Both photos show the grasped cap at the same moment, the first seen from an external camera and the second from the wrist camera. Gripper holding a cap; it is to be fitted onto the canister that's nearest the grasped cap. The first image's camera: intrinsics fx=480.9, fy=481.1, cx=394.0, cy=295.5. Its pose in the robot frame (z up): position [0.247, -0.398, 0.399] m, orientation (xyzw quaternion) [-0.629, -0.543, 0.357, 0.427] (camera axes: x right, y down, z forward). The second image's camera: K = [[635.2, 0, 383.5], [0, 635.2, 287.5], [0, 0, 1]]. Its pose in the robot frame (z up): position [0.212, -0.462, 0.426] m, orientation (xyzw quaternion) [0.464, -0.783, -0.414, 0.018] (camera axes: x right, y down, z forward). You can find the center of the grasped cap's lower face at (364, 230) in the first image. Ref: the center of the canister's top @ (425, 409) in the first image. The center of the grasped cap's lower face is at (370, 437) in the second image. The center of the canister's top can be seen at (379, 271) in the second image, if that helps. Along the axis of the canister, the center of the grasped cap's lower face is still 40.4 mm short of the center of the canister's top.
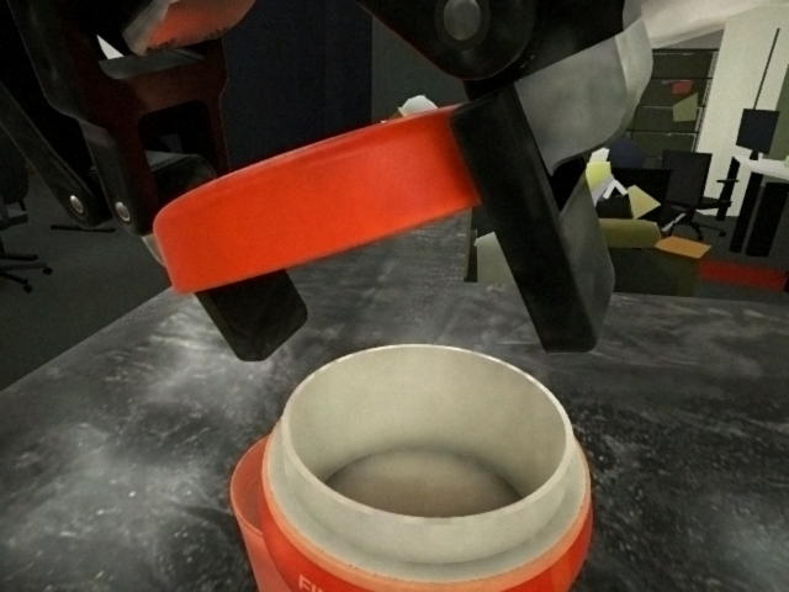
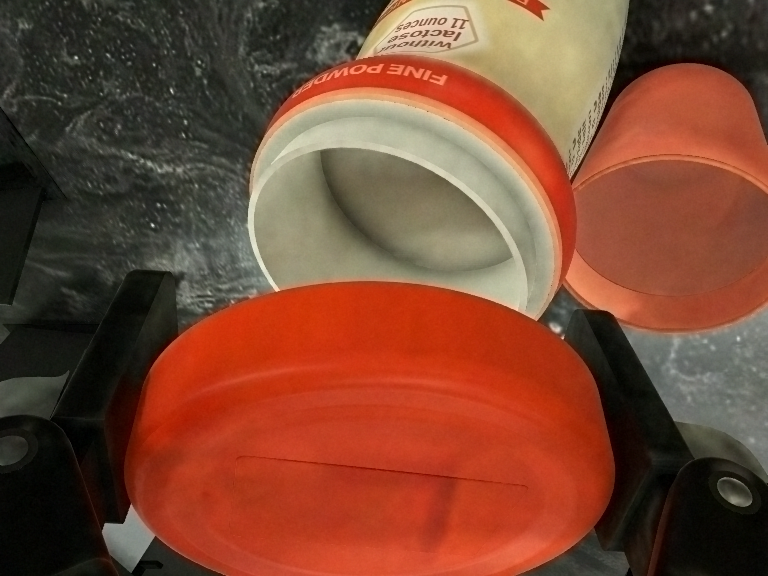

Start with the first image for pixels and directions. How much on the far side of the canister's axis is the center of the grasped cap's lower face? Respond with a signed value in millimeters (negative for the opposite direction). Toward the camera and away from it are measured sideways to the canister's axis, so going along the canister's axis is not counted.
4.0
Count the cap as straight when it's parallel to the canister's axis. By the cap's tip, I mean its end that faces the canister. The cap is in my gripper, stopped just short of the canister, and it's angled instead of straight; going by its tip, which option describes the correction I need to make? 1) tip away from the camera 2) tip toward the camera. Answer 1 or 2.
1
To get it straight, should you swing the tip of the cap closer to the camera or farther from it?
farther
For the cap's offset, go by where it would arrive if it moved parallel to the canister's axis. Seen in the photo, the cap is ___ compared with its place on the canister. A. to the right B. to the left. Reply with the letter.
B
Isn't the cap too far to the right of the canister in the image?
No
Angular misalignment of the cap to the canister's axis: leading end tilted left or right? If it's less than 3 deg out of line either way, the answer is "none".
Right
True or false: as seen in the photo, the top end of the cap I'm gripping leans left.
True
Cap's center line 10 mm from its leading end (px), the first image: (348, 182)
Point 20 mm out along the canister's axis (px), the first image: (429, 330)
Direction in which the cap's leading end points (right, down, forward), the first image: [0.30, 0.93, 0.19]
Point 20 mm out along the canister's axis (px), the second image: (342, 337)
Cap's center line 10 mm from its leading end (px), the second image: (370, 493)
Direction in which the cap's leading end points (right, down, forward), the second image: [-0.01, -0.71, 0.70]
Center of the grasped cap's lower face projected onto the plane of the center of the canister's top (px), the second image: (442, 278)
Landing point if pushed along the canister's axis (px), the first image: (365, 398)
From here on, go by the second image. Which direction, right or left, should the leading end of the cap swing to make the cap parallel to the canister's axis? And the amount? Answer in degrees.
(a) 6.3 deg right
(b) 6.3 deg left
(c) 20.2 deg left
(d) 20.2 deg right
d
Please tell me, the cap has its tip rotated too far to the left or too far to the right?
Too far to the left.
